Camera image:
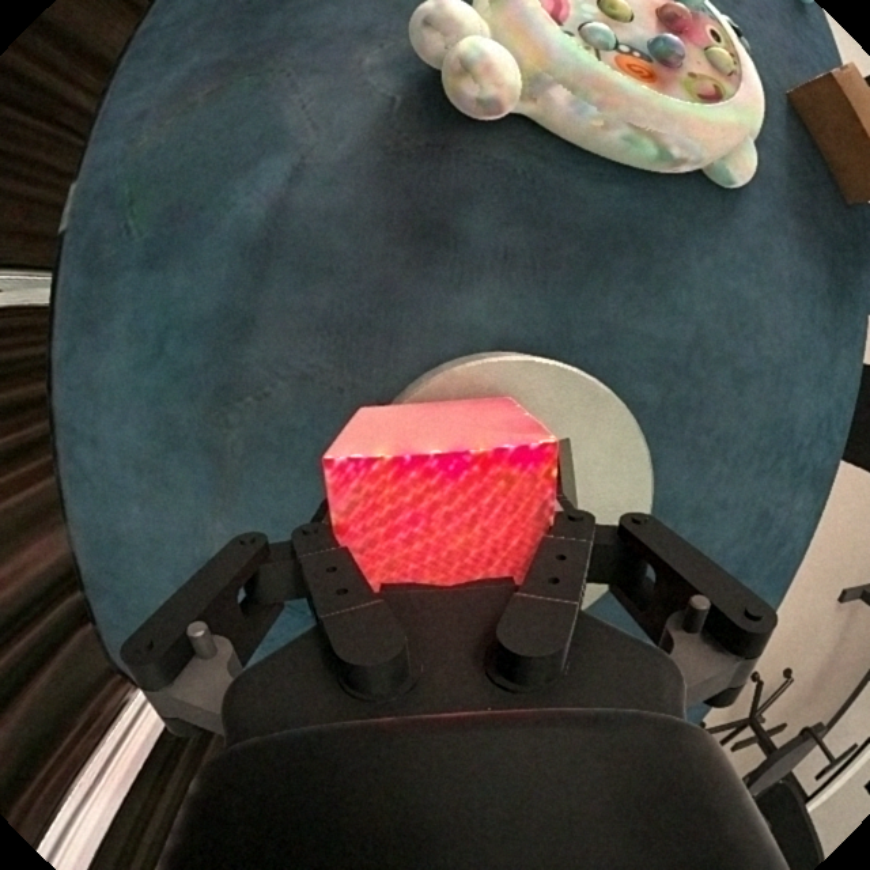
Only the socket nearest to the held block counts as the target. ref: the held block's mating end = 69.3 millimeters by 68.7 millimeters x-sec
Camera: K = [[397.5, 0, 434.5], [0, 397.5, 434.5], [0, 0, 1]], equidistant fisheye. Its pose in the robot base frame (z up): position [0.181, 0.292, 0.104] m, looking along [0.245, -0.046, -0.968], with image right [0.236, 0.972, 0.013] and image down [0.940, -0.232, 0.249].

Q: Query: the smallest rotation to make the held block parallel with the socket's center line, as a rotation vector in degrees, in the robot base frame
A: [0, -1, 0]
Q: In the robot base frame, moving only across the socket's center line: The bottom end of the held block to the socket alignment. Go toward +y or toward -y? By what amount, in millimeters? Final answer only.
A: 28.8 mm +y
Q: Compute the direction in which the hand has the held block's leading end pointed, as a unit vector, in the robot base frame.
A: [-0.01, 0.01, -1.00]
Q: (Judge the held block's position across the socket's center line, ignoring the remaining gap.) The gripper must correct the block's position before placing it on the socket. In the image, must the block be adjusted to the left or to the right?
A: To the right
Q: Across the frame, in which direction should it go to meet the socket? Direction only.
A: right
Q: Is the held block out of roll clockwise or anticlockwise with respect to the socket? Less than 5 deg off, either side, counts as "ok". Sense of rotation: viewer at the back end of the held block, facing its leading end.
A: clockwise
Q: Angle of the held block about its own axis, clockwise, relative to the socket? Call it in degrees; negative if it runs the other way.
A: 10
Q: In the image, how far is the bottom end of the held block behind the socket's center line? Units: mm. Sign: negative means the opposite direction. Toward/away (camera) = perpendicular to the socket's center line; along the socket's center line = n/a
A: -34.8
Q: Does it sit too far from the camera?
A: No.
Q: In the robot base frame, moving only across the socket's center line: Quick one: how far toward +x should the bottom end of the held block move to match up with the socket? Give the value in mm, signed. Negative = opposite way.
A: 33.6
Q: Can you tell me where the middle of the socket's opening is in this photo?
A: (511, 521)
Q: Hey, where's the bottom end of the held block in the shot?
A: (439, 474)
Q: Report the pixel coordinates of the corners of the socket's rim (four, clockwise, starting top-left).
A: (424, 472), (569, 437), (583, 560), (457, 592)
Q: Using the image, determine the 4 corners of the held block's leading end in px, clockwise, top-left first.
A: (358, 407), (510, 397), (511, 534), (375, 542)
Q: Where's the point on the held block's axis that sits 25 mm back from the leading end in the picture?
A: (440, 496)
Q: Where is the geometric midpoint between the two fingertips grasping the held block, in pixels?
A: (441, 503)
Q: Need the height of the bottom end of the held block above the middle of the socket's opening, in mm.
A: 1.1
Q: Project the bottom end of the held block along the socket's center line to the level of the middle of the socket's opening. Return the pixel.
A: (439, 473)
